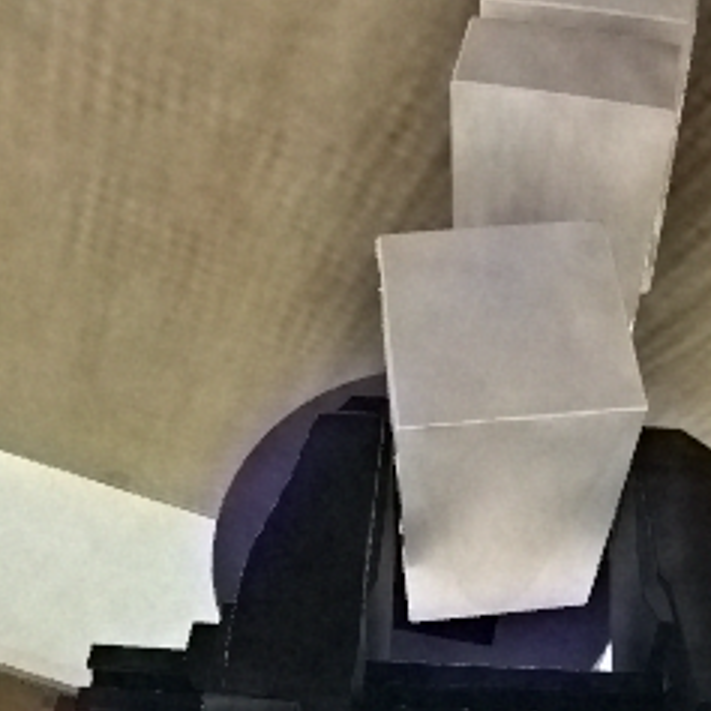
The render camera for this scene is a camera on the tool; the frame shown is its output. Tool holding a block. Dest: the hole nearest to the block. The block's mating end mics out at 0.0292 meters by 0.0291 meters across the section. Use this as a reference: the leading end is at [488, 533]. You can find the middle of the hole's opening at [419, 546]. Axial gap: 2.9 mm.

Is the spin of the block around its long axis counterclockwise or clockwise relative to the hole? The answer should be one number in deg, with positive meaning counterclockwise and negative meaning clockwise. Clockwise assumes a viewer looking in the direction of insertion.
18
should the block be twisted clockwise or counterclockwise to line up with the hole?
clockwise
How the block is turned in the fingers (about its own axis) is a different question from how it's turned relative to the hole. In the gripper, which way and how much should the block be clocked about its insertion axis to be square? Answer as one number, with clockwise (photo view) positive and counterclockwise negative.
9°
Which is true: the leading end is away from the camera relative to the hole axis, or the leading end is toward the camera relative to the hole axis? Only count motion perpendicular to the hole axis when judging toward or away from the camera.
Away
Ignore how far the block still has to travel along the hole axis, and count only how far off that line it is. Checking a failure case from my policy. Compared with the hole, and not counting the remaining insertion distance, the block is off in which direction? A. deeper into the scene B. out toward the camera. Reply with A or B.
A
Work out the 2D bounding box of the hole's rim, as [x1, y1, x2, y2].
[309, 452, 524, 647]
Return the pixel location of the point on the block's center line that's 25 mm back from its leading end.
[494, 463]
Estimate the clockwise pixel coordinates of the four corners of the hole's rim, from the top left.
[352, 452], [524, 483], [491, 647], [309, 612]
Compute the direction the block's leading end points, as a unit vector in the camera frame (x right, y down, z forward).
[-0.03, 0.40, 0.92]
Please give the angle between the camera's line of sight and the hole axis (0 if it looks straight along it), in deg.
24
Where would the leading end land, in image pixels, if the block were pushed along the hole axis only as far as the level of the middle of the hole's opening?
[487, 541]
